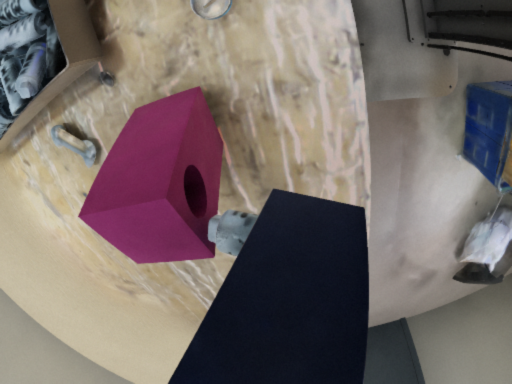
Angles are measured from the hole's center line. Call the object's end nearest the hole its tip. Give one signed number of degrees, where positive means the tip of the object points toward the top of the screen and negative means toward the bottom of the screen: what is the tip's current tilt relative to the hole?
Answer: 20

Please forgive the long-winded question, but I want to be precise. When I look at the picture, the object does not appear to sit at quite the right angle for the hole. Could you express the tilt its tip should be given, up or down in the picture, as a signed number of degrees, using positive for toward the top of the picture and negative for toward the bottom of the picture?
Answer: -20°

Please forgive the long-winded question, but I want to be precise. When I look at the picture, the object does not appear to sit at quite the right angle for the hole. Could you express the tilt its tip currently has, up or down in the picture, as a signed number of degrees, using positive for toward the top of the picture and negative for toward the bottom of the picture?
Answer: +20°

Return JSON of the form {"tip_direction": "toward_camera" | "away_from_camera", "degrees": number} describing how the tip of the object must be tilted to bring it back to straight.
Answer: {"tip_direction": "toward_camera", "degrees": 5}

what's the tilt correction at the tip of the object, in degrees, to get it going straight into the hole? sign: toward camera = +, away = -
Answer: +5°

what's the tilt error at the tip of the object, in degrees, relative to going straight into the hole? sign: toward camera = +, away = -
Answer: -5°

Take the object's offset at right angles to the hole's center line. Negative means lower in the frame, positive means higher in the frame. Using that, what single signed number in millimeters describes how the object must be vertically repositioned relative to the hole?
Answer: +12.0 mm

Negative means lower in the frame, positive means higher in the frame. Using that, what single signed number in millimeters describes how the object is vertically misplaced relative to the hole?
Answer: -12.0 mm

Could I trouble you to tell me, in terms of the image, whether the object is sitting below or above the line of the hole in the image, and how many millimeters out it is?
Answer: Below, 12.0 mm

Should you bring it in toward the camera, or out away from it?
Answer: In toward the camera

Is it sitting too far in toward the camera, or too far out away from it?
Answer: Too far out away from it

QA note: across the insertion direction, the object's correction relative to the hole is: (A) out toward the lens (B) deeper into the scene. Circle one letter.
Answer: A
